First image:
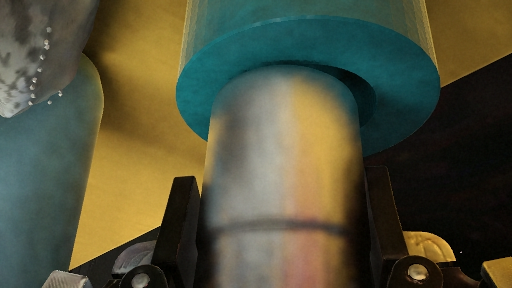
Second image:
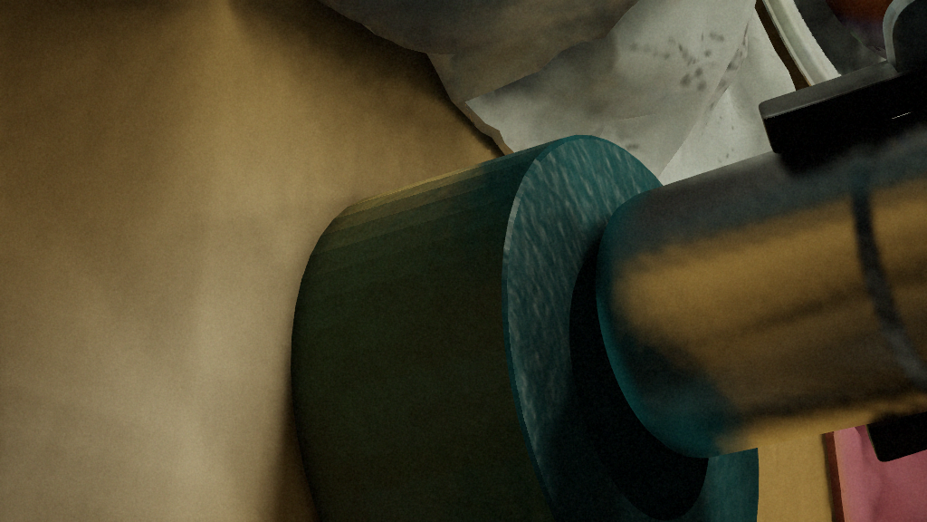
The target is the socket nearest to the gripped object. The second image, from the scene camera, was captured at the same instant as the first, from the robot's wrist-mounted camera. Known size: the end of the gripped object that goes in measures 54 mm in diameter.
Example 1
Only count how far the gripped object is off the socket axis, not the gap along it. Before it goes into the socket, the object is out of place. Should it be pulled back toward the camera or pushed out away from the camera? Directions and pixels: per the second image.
Pulled back
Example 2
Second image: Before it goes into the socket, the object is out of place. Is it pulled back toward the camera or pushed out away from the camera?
Pushed out
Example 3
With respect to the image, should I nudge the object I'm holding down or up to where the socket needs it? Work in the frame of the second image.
down
